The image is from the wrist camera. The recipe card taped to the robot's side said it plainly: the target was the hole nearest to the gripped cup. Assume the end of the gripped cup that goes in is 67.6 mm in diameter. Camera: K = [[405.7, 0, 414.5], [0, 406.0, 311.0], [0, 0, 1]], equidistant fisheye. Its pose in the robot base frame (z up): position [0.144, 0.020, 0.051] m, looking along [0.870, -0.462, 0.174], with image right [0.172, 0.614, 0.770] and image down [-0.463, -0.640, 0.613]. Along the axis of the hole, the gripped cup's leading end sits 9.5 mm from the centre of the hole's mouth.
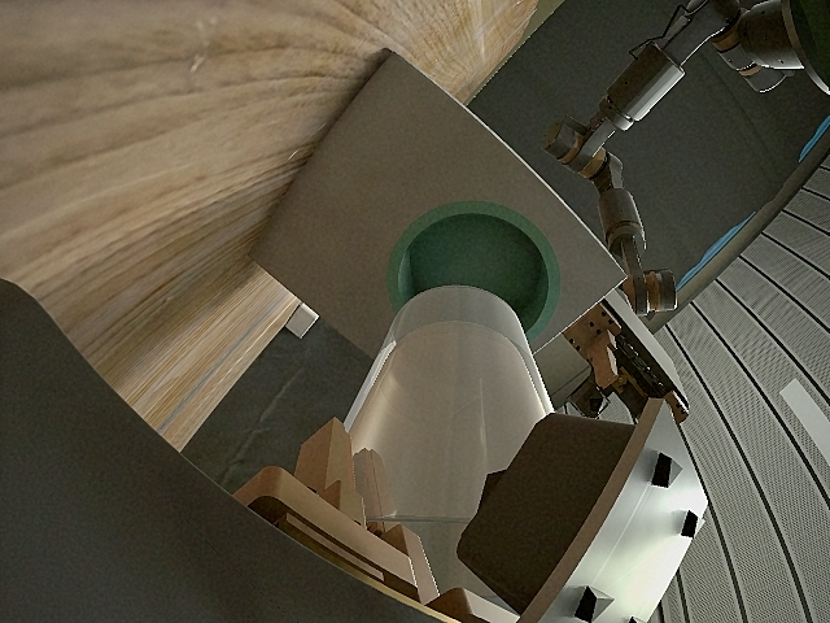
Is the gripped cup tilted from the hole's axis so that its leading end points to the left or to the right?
left
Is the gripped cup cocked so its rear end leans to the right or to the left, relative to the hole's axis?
right
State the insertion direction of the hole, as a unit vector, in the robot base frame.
[1.00, 0.00, 0.00]
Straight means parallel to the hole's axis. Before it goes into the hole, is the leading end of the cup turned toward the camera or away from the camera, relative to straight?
toward
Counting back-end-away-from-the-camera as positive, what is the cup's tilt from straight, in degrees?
11 degrees
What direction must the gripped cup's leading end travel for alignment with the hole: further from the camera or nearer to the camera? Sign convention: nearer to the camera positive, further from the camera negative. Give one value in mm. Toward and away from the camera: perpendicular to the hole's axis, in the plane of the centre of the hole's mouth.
+20.9
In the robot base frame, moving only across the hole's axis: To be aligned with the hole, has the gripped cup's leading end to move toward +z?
no
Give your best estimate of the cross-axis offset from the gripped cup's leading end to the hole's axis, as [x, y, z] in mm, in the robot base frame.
[0.0, 19.6, -8.4]
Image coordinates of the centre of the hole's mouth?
(472, 287)
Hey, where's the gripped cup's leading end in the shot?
(456, 335)
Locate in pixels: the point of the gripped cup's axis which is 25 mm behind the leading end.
(455, 376)
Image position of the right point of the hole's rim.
(547, 297)
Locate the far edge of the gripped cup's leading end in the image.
(450, 378)
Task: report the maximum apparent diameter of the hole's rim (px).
150
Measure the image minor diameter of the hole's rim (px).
137
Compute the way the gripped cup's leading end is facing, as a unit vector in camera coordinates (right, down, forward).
[0.10, -0.63, 0.77]
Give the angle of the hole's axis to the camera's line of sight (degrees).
24
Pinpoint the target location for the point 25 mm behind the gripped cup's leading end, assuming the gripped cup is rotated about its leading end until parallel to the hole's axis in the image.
(451, 367)
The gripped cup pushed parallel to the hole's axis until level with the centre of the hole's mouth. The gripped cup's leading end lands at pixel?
(458, 325)
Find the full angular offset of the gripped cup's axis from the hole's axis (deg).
12
